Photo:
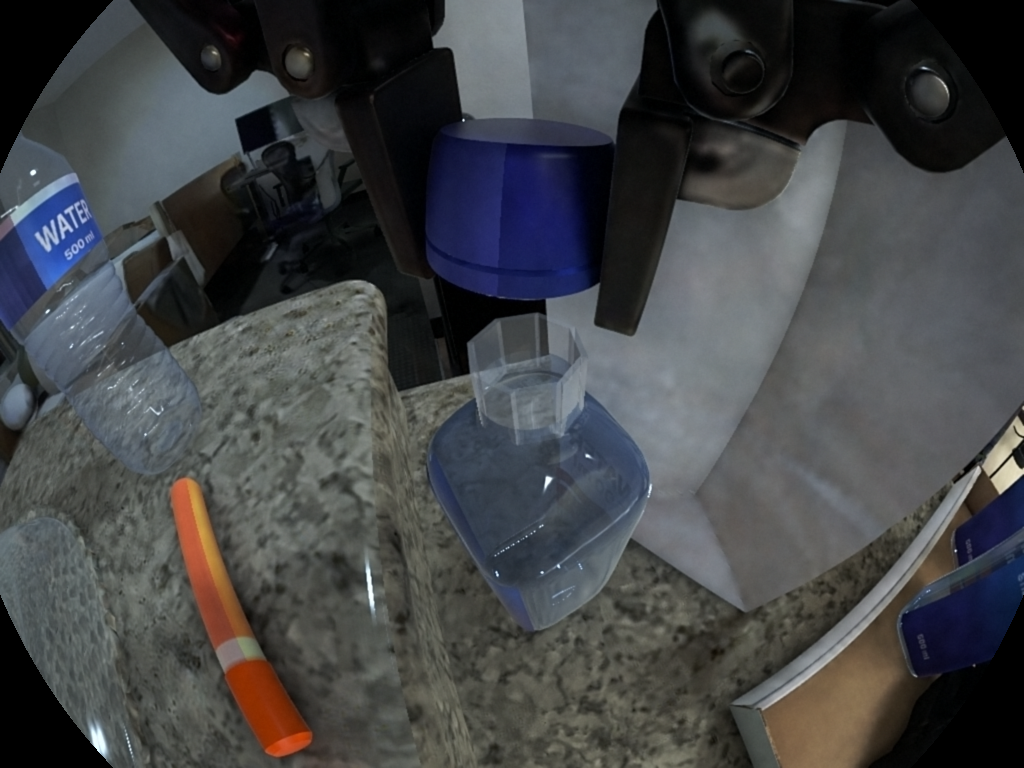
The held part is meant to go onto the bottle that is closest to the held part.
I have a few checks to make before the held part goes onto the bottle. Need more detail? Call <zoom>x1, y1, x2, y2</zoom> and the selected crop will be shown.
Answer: <zoom>310, 110, 780, 580</zoom>
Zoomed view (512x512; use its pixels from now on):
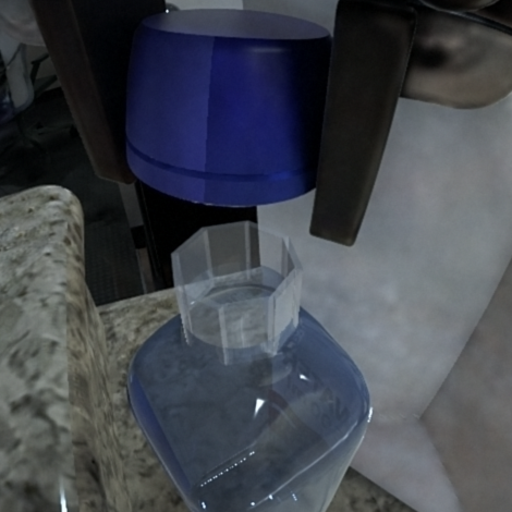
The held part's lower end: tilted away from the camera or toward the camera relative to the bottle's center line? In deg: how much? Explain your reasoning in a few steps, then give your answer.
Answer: Lower end at (228,154)
20 mm back along its center line: (235,30)
If it were straight, that would be at (218,30)
The difference has a component of 0.4 px toward the camera
At about 1.17 px/mm, that's 0.4 / 1.17 = 0.3 mm
Its rear end leans asin(0.3 / 20) = 1° that way, so its lower end points away from the camera
Answer: Away, 1°
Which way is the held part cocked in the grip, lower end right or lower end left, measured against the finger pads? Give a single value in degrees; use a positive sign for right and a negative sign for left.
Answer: 0
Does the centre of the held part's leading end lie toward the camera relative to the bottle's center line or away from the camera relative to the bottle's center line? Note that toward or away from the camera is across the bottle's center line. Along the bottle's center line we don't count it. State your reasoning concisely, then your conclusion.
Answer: Lower end at (228,154), bottle at (234,260)
Gap along the axis ≈ 23.3 mm
Pushed straight on, it lands at (236,263)
Its miss has a component of 3.9 px toward the camera
Scale that way ≈ 3.43 px/mm
Offset = 3.9 / 3.43 = 1.1 mm
Answer: Toward
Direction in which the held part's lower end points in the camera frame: [-0.04, 0.68, 0.73]
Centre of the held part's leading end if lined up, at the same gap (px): (226,151)
